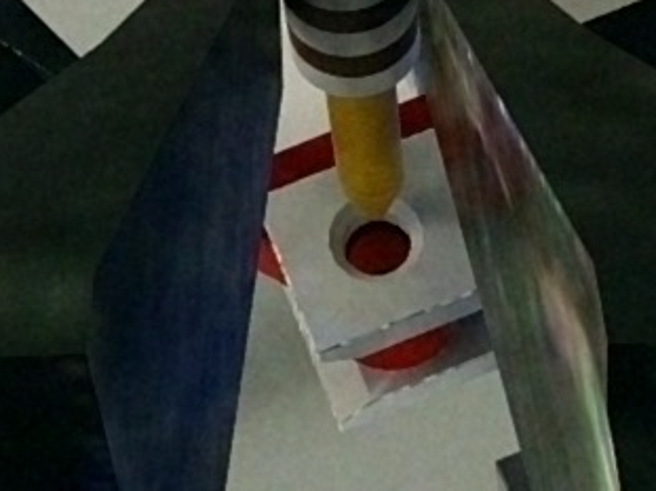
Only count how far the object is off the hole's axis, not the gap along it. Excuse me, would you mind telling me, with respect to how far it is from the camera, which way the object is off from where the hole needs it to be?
Too far from the camera
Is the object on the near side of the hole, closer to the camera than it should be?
No
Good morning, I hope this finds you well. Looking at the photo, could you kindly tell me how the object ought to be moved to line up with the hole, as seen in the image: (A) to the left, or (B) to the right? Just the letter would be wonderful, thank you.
A
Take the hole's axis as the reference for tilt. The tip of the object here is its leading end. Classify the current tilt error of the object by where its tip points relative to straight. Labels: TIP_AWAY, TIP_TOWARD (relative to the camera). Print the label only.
TIP_TOWARD
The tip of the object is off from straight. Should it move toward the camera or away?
away
